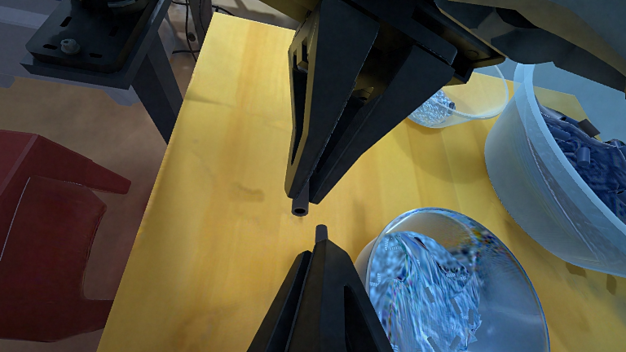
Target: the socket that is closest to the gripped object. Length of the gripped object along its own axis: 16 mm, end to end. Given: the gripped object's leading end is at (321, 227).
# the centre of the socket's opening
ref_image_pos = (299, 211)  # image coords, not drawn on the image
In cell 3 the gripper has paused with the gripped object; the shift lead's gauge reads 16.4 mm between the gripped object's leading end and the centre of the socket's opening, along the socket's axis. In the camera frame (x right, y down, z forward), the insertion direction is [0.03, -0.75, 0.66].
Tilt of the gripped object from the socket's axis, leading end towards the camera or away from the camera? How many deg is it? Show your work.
Leading end at (321, 227)
10 mm back along its center line: (321, 250)
If it were straight, that would be at (321, 251)
The difference has a component of 0.9 px towards the camera
At about 1.15 px/mm, that's 0.9 / 1.15 = 0.8 mm
Its rear end leans asin(0.8 / 10) = 5° that way, so its leading end points away from the camera
Answer: Away, 5°
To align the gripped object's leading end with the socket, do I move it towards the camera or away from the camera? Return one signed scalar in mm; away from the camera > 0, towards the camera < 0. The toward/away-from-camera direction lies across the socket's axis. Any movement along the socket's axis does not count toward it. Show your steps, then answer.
Leading end at (321, 227), socket at (299, 211)
Gap along the axis ≈ 16.4 mm
Pushed straight in, it lands at (321, 194)
Its miss has a component of 18.4 px towards the camera
Scale that way ≈ 1.22 px/mm
Offset = 18.4 / 1.22 = 15.1 mm
Answer: 15.1
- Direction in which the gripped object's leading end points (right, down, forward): [0.01, -0.70, 0.72]
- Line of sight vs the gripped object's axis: 56°
